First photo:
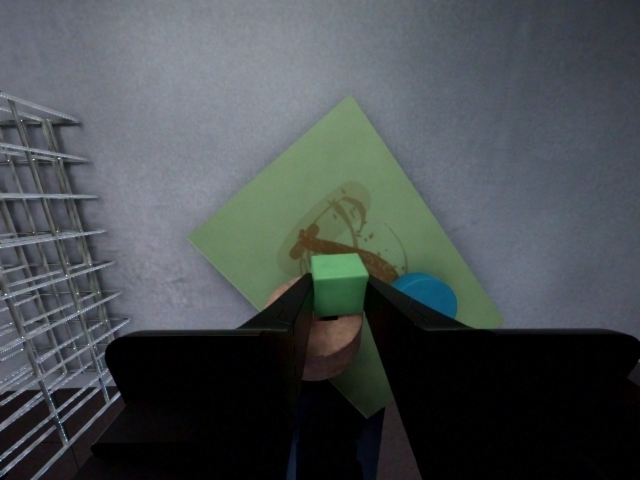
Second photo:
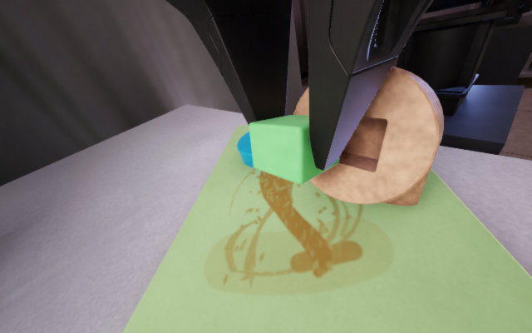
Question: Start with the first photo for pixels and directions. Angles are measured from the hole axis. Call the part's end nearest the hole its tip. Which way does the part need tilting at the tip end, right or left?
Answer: Right
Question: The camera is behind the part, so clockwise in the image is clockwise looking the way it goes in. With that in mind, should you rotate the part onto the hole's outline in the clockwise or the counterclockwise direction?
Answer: Rotate it in the clockwise direction.
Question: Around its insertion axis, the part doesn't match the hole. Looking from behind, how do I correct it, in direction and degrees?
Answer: Clockwise by 4°
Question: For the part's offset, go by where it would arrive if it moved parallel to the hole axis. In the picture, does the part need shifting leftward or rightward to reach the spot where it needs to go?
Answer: It needs shifting leftward.
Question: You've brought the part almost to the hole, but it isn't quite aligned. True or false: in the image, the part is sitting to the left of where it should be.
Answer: False
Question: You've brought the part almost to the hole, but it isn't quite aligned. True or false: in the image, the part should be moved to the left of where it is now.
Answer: True
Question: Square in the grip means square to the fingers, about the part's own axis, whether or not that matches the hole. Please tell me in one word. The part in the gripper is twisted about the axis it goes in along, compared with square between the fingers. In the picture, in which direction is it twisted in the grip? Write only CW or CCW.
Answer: CCW
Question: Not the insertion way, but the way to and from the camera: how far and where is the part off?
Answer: 0.7 mm too far from the camera
